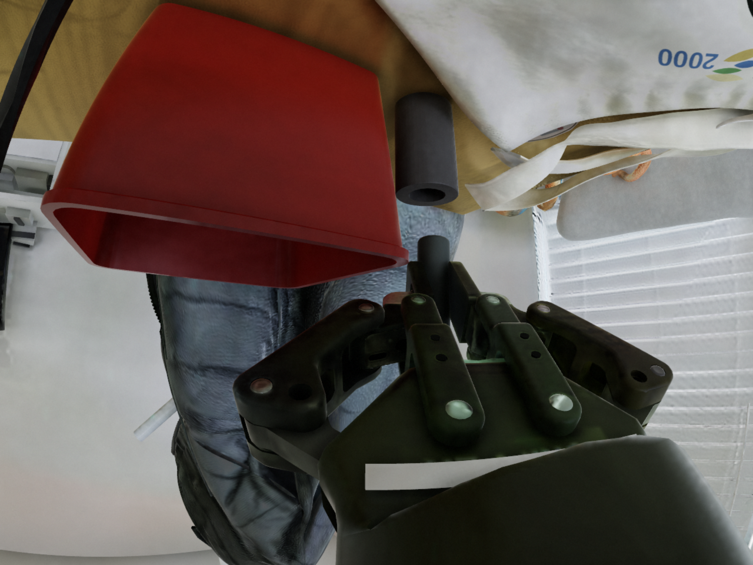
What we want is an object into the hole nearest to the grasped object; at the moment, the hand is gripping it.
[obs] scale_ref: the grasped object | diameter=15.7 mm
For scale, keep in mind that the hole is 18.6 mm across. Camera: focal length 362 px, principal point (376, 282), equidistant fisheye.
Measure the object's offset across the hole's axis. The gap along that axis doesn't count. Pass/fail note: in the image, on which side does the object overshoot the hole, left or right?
Right

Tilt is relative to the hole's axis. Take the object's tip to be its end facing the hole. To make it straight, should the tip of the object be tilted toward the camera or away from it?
The tip should be tilted 6° toward the camera.

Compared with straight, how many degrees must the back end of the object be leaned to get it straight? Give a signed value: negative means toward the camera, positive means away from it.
+6°

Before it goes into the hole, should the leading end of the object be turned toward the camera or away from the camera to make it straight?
toward
